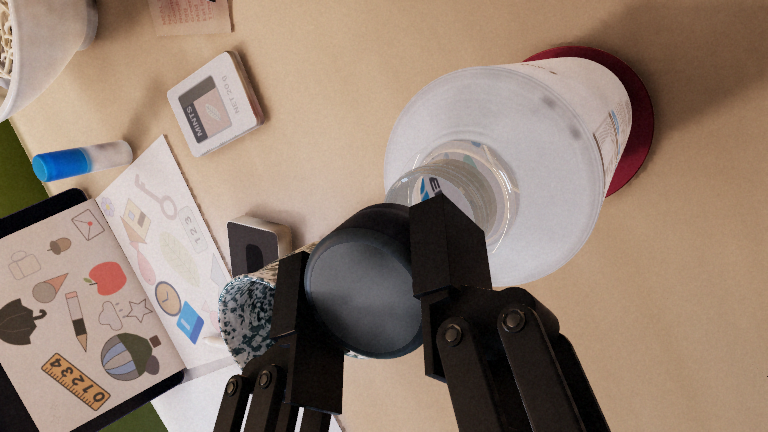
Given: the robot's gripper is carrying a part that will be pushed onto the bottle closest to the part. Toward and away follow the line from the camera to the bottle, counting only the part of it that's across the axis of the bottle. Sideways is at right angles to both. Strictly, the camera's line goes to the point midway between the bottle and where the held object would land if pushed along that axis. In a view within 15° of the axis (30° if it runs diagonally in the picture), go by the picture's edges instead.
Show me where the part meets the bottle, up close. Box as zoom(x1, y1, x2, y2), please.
zoom(240, 100, 510, 370)
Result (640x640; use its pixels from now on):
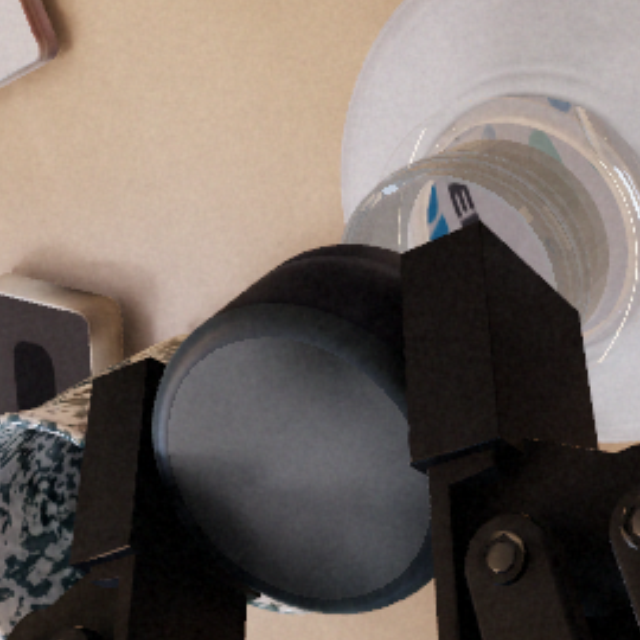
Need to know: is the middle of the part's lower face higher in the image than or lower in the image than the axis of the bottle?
lower
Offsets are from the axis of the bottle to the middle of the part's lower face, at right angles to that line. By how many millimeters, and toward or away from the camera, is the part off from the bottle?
10.7 mm away from the camera.
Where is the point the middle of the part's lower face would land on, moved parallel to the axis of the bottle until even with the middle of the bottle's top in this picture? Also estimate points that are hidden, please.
(392, 370)
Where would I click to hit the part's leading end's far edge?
(275, 462)
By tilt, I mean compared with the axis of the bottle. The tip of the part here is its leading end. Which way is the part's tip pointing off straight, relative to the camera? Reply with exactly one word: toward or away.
away
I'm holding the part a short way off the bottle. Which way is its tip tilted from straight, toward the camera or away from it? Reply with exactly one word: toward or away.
away
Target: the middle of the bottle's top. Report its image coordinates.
(443, 290)
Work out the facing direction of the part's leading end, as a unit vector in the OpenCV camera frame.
[0.40, -0.33, 0.86]
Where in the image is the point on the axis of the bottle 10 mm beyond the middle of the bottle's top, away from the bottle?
(399, 324)
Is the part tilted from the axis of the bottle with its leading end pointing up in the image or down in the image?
up
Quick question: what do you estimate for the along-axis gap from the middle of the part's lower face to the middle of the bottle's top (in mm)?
5.1 mm
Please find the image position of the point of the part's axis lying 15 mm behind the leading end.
(306, 458)
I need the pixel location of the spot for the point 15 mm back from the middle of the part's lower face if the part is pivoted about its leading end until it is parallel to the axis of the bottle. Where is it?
(292, 451)
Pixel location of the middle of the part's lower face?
(369, 388)
